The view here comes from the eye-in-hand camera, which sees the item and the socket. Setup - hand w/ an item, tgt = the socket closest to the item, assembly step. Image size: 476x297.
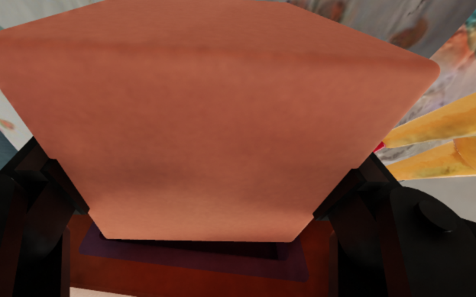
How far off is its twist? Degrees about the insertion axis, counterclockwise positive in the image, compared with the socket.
+6
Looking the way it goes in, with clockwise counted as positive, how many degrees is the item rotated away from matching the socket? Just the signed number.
-6
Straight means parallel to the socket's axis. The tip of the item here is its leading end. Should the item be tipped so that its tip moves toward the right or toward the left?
Its tip should move toward the right.
